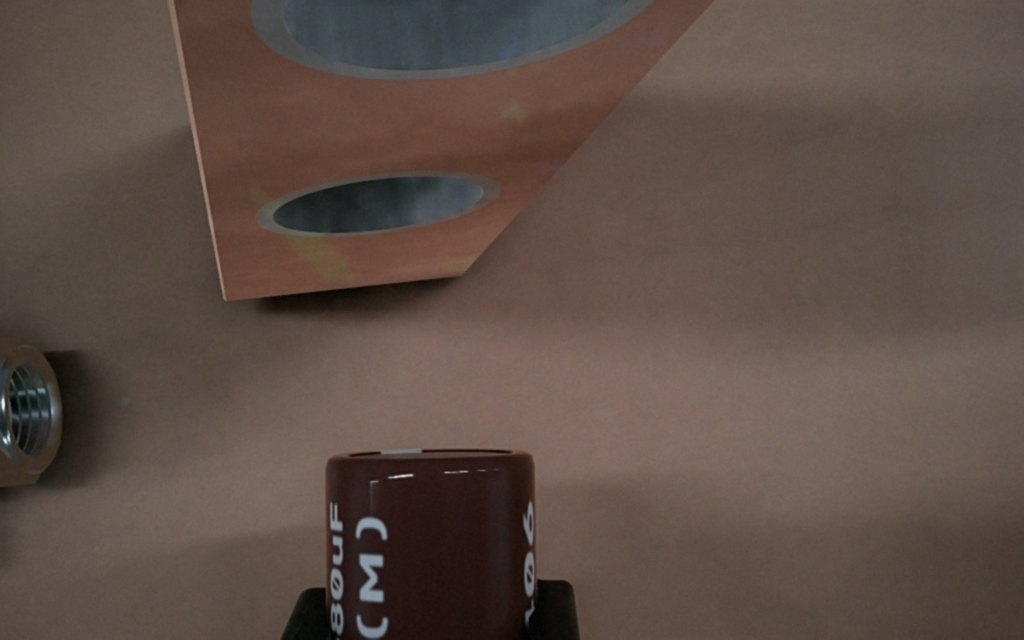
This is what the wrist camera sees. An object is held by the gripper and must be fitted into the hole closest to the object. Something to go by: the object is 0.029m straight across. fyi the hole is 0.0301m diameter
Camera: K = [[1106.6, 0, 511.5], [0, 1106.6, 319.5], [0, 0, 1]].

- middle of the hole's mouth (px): [379, 206]
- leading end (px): [430, 452]
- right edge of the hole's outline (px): [483, 193]
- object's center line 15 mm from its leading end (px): [431, 562]
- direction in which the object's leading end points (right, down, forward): [-0.02, -1.00, 0.07]
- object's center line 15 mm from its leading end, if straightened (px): [445, 561]
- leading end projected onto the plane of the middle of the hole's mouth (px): [396, 204]
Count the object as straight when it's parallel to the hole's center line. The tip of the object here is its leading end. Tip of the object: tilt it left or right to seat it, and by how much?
Left by 7°
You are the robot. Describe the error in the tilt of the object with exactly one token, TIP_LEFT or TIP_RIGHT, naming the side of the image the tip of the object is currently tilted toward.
TIP_RIGHT
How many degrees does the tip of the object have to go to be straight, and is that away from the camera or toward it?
4°, away from the camera
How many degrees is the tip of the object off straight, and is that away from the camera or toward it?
4°, toward the camera
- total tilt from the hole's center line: 8 degrees
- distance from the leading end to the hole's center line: 2.4 mm
